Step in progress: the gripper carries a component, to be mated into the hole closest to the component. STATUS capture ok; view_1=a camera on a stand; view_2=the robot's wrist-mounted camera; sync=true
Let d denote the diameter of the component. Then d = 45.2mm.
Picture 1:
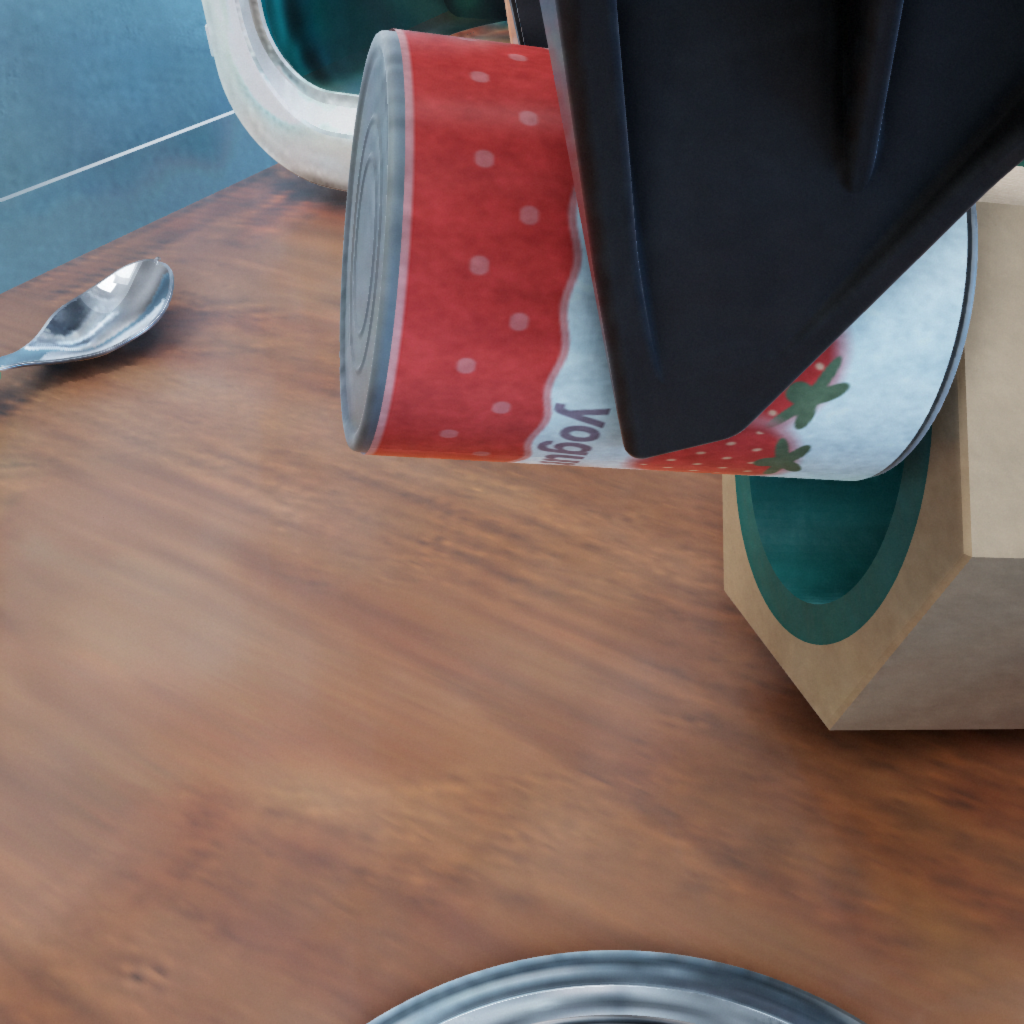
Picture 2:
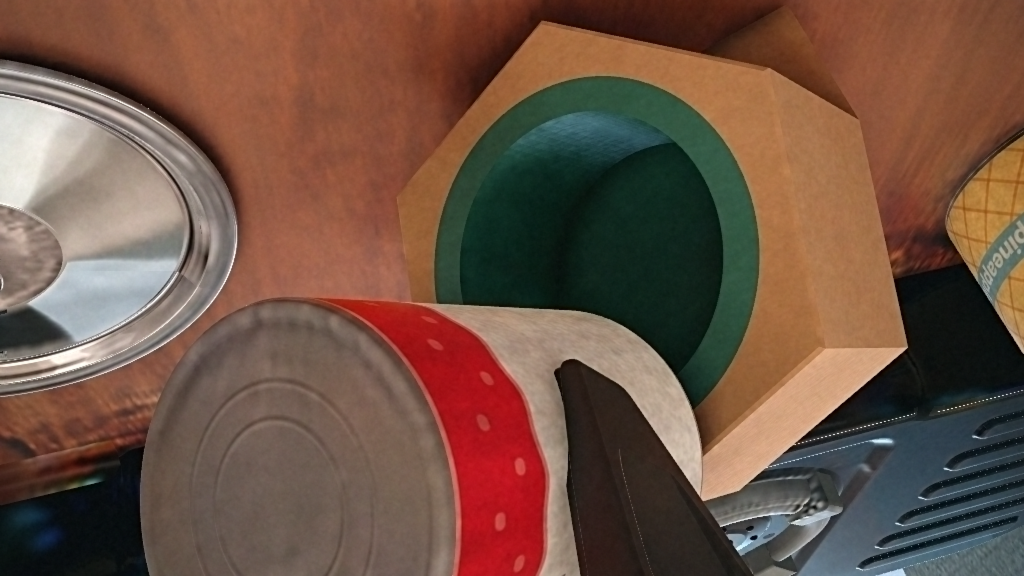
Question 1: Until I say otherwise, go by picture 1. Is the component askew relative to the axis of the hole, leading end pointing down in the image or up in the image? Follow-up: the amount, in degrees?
Down, 0.8°

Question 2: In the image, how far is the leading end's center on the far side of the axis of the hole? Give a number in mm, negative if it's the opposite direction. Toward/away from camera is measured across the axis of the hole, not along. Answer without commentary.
-25

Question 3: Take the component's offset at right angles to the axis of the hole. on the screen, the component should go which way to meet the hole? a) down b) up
a

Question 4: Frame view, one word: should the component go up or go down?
down
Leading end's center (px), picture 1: (874, 292)
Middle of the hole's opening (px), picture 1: (818, 430)
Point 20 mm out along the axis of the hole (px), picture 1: (683, 423)
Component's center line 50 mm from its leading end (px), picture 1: (462, 255)
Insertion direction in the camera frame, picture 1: [0.97, 0.03, 0.23]
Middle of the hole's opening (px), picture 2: (580, 262)
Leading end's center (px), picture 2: (568, 458)
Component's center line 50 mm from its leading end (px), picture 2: (346, 498)
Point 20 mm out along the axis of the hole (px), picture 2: (510, 253)
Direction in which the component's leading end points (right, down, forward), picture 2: [0.55, 0.04, 0.83]
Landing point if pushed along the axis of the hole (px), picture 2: (589, 454)
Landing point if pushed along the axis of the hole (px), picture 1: (922, 296)
